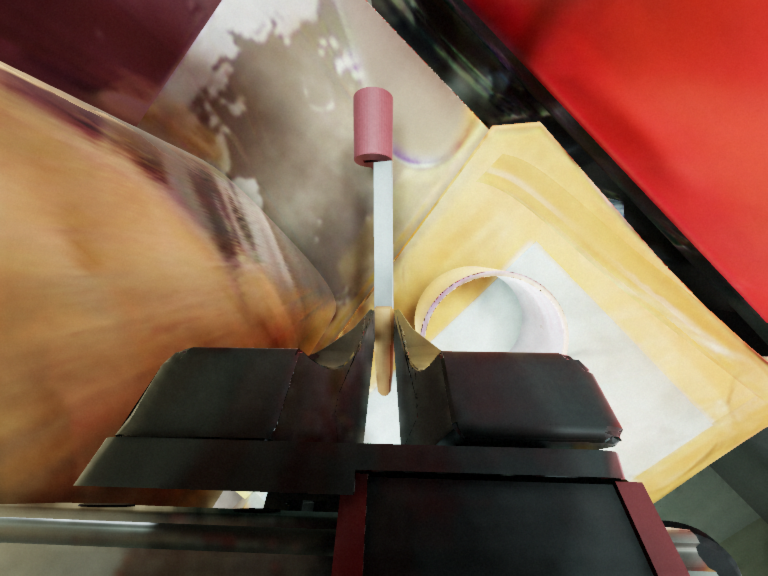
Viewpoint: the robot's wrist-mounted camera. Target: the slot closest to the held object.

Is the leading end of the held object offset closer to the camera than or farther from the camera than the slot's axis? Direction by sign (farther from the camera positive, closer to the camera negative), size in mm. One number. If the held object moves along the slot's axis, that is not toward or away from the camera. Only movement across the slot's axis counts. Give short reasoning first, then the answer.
Leading end at (383,162), slot at (373,161)
Gap along the axis ≈ 2.2 mm
Pushed straight in, it lands at (383,158)
Its miss has a component of 3.0 px closer to the camera
Scale that way ≈ 0.6 px/mm
Offset = 3.0 / 0.6 = 5.0 mm
Final answer: -5.0
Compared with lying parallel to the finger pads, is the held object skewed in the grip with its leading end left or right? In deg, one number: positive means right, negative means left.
-1
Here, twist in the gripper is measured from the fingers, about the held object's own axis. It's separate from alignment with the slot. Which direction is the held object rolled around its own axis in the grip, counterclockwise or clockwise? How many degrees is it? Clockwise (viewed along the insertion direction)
Counterclockwise, 8°
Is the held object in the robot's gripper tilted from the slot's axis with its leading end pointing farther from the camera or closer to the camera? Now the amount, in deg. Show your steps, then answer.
If it were straight, the held object would be seen about 71° from end-on
It's seen about 61° from end-on
Its rear end leans 71 - 61 = 10° closer to the camera, so its leading end points farther from the camera
Final answer: Farther, 10°
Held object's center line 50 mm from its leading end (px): (383,242)
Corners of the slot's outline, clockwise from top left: (362,160), (382,159), (383,161), (364,162)
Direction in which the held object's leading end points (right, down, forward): [0.00, -1.00, 0.03]
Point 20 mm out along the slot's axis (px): (373,193)
